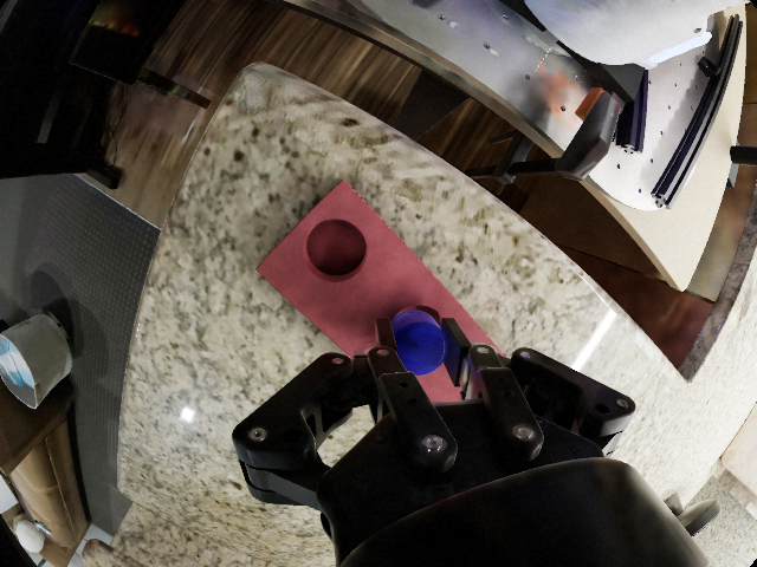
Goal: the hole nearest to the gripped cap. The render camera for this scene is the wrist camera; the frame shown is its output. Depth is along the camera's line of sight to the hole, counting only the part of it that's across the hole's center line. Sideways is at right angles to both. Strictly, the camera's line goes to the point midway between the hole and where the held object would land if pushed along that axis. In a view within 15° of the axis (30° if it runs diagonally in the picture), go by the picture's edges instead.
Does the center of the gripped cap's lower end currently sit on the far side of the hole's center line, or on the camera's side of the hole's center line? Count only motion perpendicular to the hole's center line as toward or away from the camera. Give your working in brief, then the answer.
Leading end at (412, 335), hole at (417, 332)
Gap along the axis ≈ 8.0 mm
Pushed straight in, it lands at (410, 330)
Its miss has a component of 5.1 px towards the camera
Scale that way ≈ 1.51 px/mm
Offset = 5.1 / 1.51 = 3.4 mm
Answer: Camera's side
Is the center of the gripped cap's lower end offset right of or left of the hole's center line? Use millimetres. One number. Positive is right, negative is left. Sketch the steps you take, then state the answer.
Leading end at (412, 335), hole at (417, 332)
Gap along the axis ≈ 8.0 mm
Pushed straight in, it lands at (410, 330)
Its miss has a component of 5.3 px left
Scale that way ≈ 1.7 px/mm
Offset = 5.3 / 1.7 = 3.1 mm
Answer: -3.1
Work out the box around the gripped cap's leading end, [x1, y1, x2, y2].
[385, 309, 438, 360]
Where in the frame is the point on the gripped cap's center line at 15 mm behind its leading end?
(417, 345)
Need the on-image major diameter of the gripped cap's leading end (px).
54
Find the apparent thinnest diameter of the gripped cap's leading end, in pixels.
50
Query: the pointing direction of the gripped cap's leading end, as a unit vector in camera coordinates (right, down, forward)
[-0.06, -0.18, 0.98]
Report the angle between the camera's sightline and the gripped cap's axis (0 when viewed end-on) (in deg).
22
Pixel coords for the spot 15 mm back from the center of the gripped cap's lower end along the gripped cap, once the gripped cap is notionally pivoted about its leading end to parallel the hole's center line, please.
(417, 347)
